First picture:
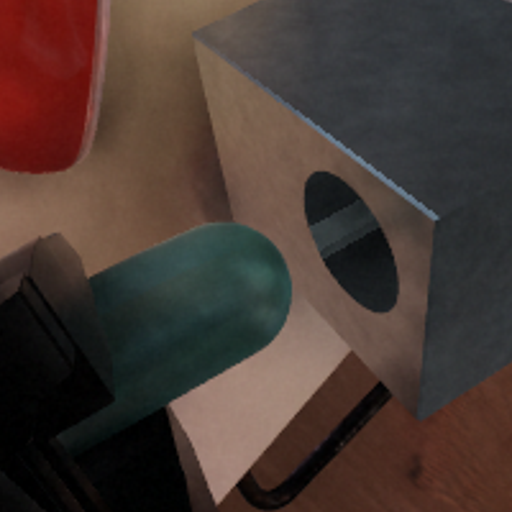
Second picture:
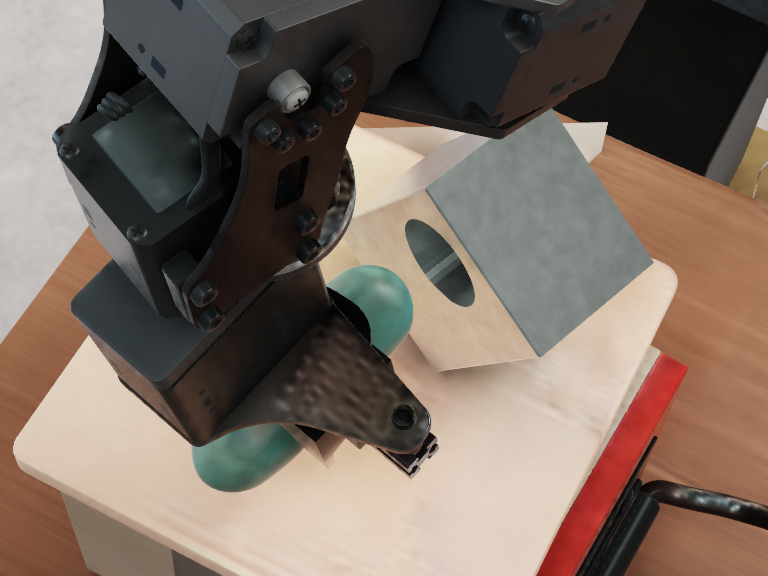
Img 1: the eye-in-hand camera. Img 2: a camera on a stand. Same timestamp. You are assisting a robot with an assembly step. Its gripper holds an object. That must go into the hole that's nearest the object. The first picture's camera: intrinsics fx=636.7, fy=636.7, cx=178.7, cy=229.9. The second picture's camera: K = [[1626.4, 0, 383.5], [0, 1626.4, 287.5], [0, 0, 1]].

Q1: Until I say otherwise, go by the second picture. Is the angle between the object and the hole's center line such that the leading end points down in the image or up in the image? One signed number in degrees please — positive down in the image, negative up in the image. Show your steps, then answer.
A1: Leading end at (399, 277)
50 mm back along its center line: (271, 409)
If it were straight, that would be at (258, 386)
The difference has a component of 26.1 px down in the image
At about 3.79 px/mm, that's 26.1 / 3.79 = 6.9 mm
Its tail end leans asin(6.9 / 50) = 8° that way, so its leading end points up in the image
Answer: -8
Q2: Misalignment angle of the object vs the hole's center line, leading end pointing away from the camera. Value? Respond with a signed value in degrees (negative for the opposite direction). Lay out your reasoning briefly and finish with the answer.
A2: If it were straight, the object would be seen about 68° from end-on
It's seen about 78° from end-on
Its tail end leans 78 - 68 = 10° away from the camera, so its leading end points towards the camera
Answer: -10
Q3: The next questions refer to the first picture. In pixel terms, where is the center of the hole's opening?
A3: (347, 243)
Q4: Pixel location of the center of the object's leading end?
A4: (283, 257)
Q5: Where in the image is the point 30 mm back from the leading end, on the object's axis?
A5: (125, 342)
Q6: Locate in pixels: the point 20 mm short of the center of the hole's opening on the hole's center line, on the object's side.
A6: (248, 299)
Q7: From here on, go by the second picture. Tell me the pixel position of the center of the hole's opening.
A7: (439, 263)
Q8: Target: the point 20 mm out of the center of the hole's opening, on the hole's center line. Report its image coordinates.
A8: (385, 305)
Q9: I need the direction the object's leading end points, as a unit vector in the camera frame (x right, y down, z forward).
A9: [0.68, -0.70, 0.20]
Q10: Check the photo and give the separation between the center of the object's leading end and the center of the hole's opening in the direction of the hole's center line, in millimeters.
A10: 11.7 mm
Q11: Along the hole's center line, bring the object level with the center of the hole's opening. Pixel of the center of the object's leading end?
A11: (430, 253)
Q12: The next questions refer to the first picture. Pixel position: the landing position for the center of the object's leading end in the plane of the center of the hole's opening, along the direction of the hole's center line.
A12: (341, 224)
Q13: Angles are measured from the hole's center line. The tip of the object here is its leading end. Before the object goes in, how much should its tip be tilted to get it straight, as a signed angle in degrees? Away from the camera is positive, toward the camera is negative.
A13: +13°
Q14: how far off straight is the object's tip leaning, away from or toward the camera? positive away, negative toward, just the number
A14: -13°
